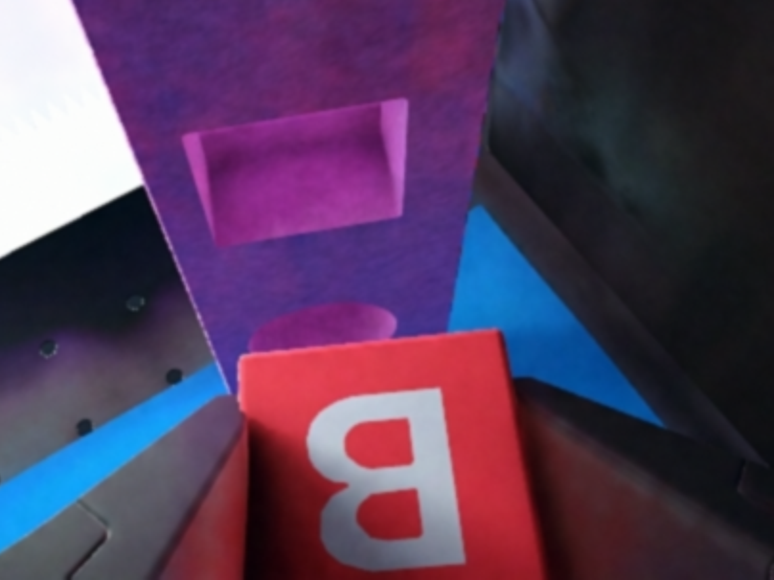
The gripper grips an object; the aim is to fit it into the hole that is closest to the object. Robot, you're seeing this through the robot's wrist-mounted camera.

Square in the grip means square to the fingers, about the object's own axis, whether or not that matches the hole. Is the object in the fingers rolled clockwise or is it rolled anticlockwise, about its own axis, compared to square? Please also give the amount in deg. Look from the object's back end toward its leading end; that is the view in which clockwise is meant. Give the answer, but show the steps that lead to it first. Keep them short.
Across its leading end, its midline runs from [258, 396] to [494, 372]
Square in the fingers, that would run from [257, 391] to [493, 377]
So it's rolled about 6° anticlockwise
Answer: 6 deg anticlockwise

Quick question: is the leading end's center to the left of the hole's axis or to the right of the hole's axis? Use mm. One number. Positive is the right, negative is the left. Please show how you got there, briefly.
Leading end at [375, 384], hole at [302, 179]
Gap along the axis ≈ 35.4 mm
Pushed straight in, it lands at [328, 158]
Its miss has a component of 29.3 px to the right
Scale that way ≈ 6.7 px/mm
Offset = 29.3 / 6.7 = 4.4 mm
Answer: 4.4

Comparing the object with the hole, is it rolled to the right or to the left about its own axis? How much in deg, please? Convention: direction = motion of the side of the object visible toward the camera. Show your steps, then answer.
Across its leading end, its midline runs from [258, 396] to [494, 372]
Matched to the hole, that would run from [257, 394] to [494, 374]
So it's rolled about 3° to the left
Answer: 3 deg left

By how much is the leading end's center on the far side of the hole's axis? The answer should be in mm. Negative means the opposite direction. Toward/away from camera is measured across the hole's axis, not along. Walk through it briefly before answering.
Leading end at [375, 384], hole at [302, 179]
Gap along the axis ≈ 35.4 mm
Pushed straight in, it lands at [328, 158]
Its miss has a component of 15.9 px nearer to the camera
Scale that way ≈ 3.78 px/mm
Offset = 15.9 / 3.78 = 4.2 mm
Answer: -4.2

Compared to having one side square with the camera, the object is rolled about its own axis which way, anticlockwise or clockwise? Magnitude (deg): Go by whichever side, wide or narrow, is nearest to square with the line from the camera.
1 deg anticlockwise

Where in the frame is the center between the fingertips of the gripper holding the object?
[359, 430]

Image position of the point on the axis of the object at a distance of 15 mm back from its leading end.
[388, 506]

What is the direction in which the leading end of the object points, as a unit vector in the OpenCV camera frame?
[-0.06, -0.85, 0.52]

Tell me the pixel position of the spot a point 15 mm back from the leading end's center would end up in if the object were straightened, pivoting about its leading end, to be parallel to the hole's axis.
[400, 504]
